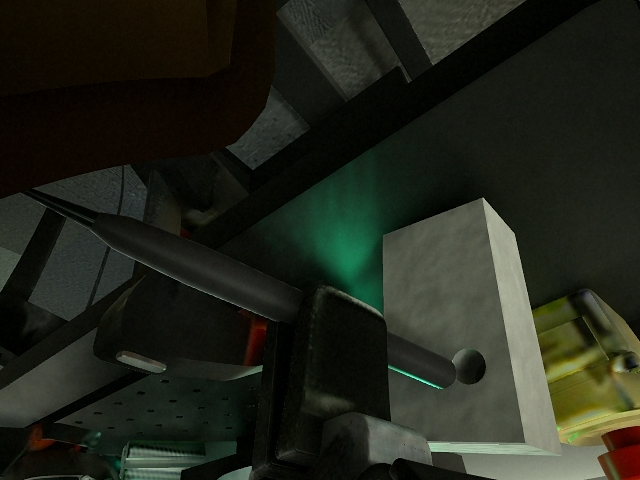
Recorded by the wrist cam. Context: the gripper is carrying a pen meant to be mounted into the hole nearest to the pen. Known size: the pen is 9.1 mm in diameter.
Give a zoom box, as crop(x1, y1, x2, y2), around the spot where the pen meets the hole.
crop(370, 300, 520, 450)
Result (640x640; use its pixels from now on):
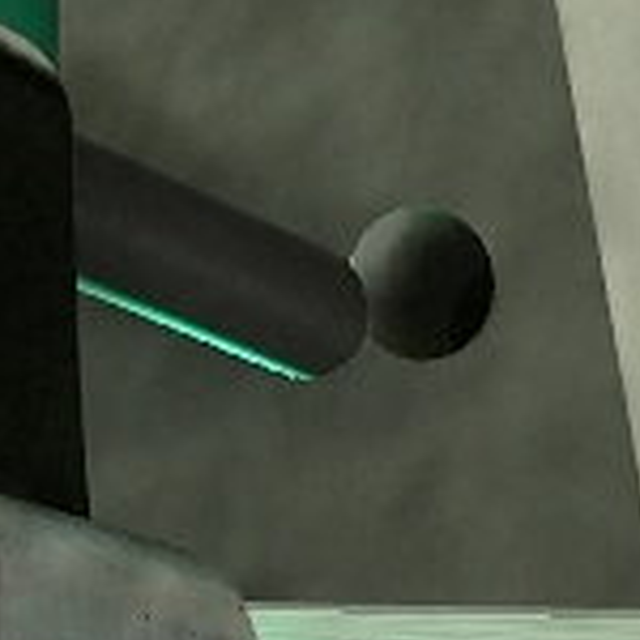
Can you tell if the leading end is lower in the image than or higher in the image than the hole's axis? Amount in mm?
lower, 5.2 mm
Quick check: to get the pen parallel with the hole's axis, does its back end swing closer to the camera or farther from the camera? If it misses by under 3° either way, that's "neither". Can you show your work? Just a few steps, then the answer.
If it were straight, the pen would be seen about 29° from end-on
It's seen about 42° from end-on
Its back end leans 42 - 29 = 13° farther from the camera, so its leading end points closer to the camera
Answer: closer
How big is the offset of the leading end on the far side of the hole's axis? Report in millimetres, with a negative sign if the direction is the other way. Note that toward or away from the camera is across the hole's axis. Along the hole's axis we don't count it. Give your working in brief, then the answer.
Leading end at (330, 320), hole at (418, 282)
Gap along the axis ≈ 5.1 mm
Pushed straight in, it lands at (364, 335)
Its miss has a component of 30.9 px farther from the camera
Scale that way ≈ 13.49 px/mm
Offset = 30.9 / 13.49 = 2.3 mm
Answer: 2.3
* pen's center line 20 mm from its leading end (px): (129, 232)
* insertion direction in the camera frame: [0.68, 0.43, 0.59]
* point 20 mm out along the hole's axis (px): (280, 210)
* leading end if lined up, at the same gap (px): (386, 265)
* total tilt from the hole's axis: 13°
